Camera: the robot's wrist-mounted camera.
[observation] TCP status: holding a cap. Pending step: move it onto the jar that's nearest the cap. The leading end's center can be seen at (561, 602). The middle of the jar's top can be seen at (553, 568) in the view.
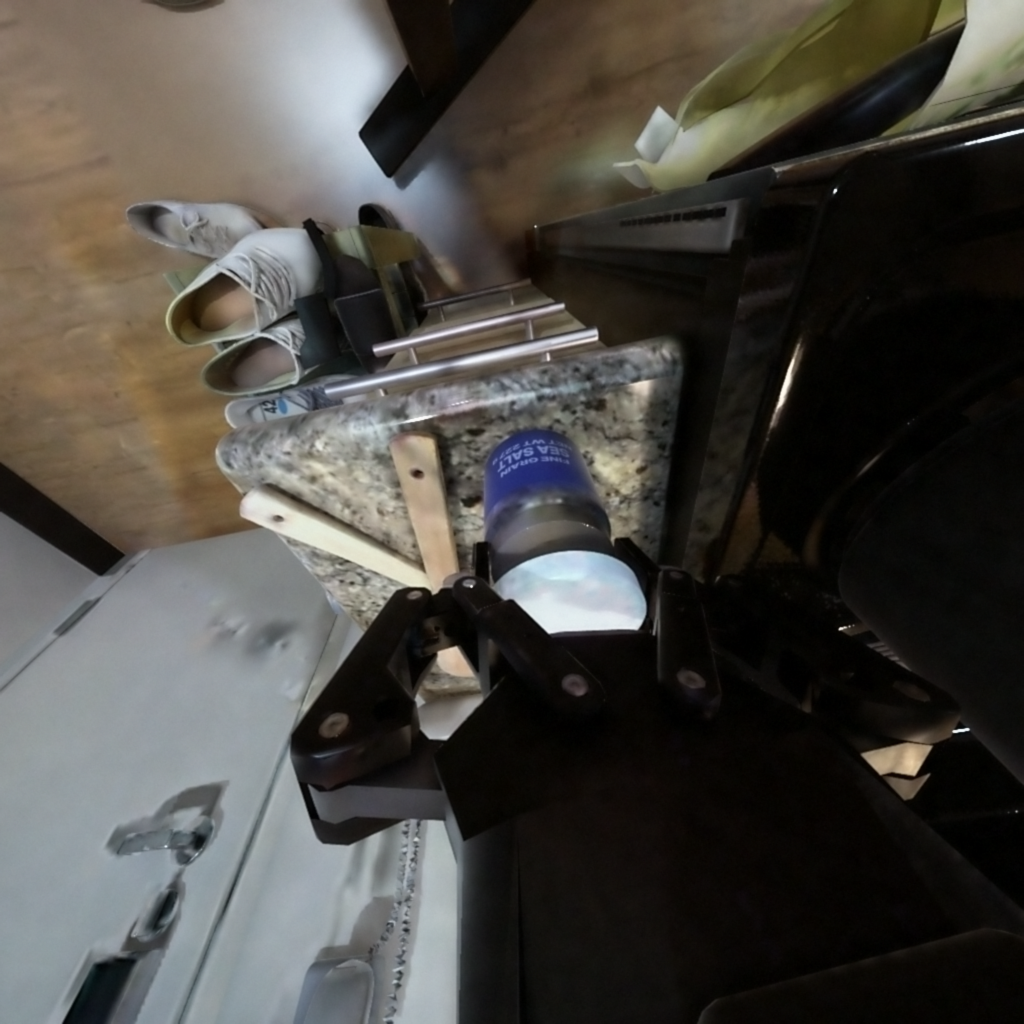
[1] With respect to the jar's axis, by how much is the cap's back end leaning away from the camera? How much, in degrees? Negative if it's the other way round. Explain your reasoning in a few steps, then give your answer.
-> Leading end at (561, 602)
10 mm back along its center line: (566, 623)
If it were straight, that would be at (566, 623)
The difference has a component of 0.2 px away from the camera
At about 1.34 px/mm, that's 0.2 / 1.34 = 0.1 mm
Its back end leans asin(0.1 / 10) = 1° that way, so its leading end points toward the camera
Answer: +1

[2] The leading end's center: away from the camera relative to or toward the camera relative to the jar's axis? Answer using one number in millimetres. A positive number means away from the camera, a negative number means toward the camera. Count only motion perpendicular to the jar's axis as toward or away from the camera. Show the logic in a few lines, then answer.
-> Leading end at (561, 602), jar at (553, 568)
Gap along the axis ≈ 16.2 mm
Pushed straight on, it lands at (555, 573)
Its miss has a component of 5.3 px away from the camera
Scale that way ≈ 1.39 px/mm
Offset = 5.3 / 1.39 = 3.8 mm
Answer: +3.8

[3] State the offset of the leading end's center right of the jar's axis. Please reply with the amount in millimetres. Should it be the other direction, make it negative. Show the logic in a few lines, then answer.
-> Leading end at (561, 602), jar at (553, 568)
Gap along the axis ≈ 16.2 mm
Pushed straight on, it lands at (555, 573)
Its miss has a component of 0.9 px right
Scale that way ≈ 2.14 px/mm
Offset = 0.9 / 2.14 = 0.4 mm
Answer: +0.4

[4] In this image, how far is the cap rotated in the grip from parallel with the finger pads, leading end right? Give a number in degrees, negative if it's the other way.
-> 0

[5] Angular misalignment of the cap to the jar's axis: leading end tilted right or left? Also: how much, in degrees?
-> 0°
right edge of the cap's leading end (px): (638, 588)
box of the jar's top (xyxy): [491, 521, 616, 606]
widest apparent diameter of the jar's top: 127 px
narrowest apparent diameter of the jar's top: 83 px
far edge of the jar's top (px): (561, 604)
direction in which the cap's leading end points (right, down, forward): [-0.07, -0.64, 0.76]
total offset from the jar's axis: 3.8 mm
